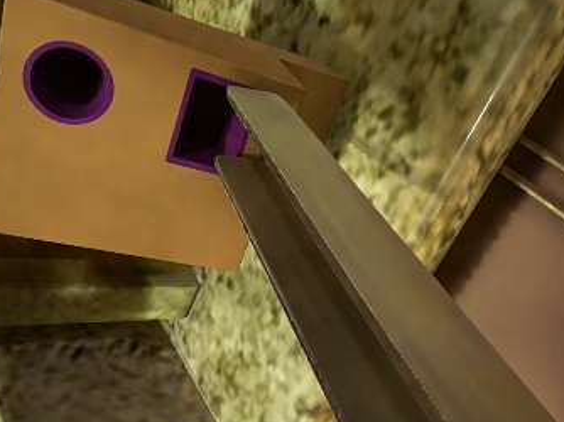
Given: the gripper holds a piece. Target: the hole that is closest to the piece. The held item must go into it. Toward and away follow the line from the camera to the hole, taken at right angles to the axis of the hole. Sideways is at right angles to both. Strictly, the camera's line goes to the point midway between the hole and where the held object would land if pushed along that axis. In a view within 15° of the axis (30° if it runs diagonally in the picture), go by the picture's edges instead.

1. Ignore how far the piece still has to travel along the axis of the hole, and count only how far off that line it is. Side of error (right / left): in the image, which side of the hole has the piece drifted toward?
Right
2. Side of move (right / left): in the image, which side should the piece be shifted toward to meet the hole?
Left
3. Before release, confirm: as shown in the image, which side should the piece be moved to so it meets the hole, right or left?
Left
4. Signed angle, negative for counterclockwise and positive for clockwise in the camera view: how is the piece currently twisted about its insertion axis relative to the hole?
-8°
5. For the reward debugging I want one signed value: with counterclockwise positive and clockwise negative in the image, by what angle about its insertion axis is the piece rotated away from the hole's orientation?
8°
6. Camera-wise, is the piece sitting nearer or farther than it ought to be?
farther
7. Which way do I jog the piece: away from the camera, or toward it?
toward
